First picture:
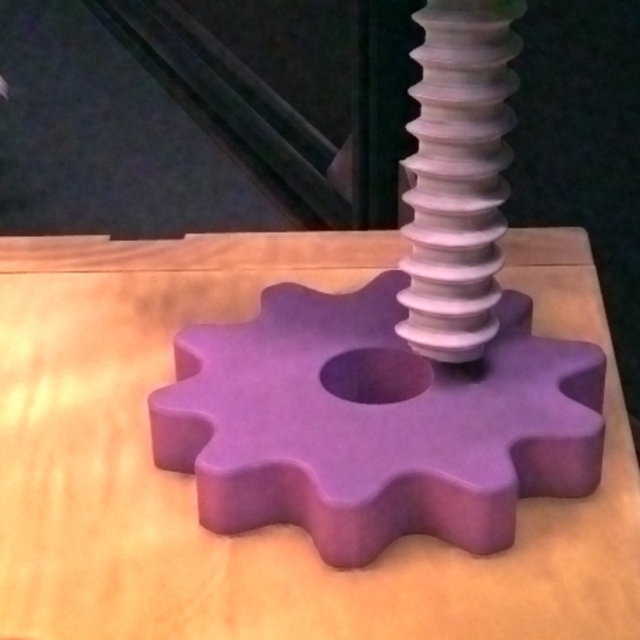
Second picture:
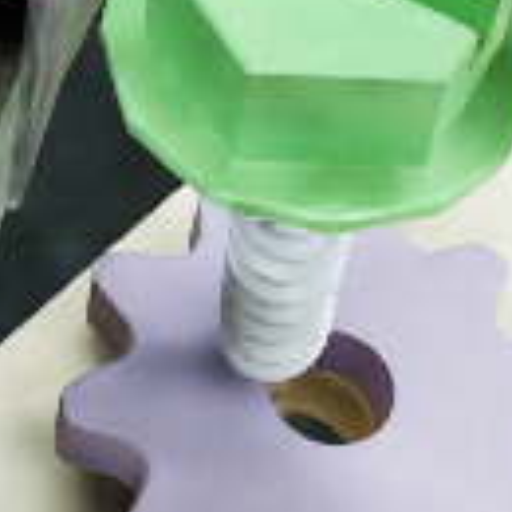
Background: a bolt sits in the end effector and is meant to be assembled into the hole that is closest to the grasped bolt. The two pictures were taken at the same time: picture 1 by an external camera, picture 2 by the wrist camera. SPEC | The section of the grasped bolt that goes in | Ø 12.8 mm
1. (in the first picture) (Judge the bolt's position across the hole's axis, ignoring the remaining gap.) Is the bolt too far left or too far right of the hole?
right
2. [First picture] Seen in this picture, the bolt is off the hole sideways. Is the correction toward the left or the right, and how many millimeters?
Toward the left, 7.5 mm
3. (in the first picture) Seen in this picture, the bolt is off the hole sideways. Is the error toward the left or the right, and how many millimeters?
Toward the right, 7.5 mm
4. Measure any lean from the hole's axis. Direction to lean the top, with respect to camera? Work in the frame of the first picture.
Toward the camera.
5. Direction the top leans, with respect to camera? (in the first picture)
Away from the camera.
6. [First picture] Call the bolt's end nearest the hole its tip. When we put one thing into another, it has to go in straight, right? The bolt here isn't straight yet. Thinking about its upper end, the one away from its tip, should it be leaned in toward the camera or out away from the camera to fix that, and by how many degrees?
In toward the camera, 6 degrees.
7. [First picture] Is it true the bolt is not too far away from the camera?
No
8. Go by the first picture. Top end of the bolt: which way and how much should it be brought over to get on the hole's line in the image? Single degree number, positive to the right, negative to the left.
-2°
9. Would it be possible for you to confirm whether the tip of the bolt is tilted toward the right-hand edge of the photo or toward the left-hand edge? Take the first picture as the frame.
It is tilted toward the left-hand edge.
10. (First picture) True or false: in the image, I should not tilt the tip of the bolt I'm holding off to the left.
True
